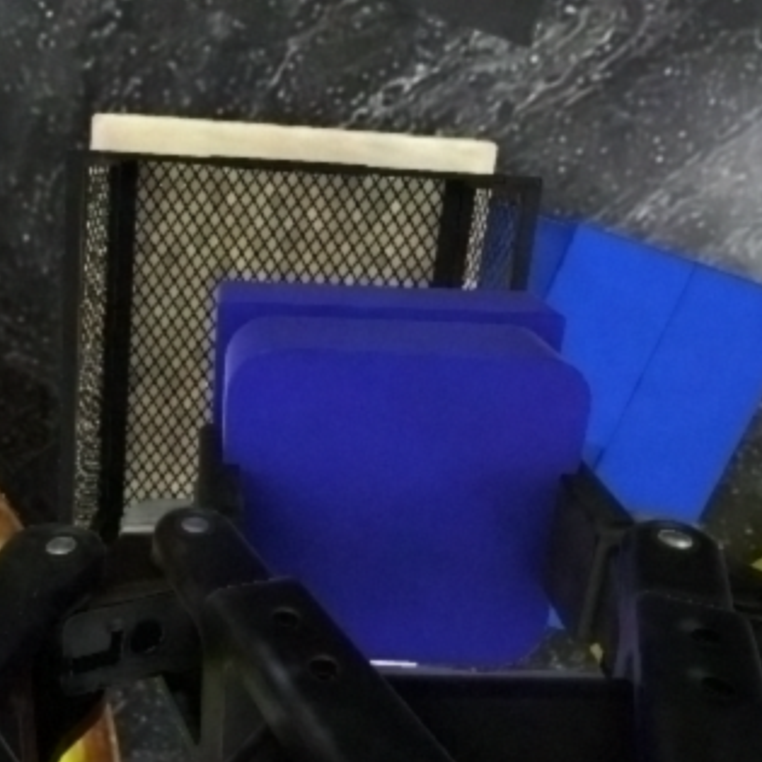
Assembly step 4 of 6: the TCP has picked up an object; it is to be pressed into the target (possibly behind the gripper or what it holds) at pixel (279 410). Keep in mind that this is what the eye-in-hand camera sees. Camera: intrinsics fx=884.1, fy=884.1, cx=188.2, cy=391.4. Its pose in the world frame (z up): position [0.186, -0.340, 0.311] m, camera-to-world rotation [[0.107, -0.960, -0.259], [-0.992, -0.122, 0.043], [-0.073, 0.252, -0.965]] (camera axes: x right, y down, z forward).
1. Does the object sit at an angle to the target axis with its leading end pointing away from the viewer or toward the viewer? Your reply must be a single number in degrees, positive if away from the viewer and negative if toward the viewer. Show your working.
Leading end at (360, 431)
30 mm back along its center line: (384, 494)
If it were straight, that would be at (379, 480)
The difference has a component of 16.2 px away from the viewer
At about 5.17 px/mm, that's 16.2 / 5.17 = 3.1 mm
Its rear end leans asin(3.1 / 30) = 6° that way, so its leading end points toward the viewer
Answer: -6
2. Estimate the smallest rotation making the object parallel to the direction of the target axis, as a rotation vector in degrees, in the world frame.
[-3, 5, 0]
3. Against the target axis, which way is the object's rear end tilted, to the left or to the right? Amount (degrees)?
1 degree right
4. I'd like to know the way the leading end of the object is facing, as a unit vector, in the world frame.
[0.09, 0.05, -0.99]
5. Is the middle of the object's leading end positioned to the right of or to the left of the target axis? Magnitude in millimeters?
15.9 mm right
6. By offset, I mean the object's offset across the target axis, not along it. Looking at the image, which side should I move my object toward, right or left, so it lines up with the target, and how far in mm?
Left, 15.9 mm
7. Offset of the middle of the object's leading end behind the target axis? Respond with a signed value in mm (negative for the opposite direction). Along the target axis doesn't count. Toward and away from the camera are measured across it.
5.9
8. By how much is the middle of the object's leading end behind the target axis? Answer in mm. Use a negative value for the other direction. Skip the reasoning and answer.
5.9
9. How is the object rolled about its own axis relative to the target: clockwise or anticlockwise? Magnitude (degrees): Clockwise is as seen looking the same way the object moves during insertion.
1 degree anticlockwise
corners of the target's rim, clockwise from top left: (81, 155), (527, 183), (457, 637), (69, 603)
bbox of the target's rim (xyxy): [69, 155, 527, 637]
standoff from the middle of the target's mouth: 9.8 mm
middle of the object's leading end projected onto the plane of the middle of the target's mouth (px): (355, 418)
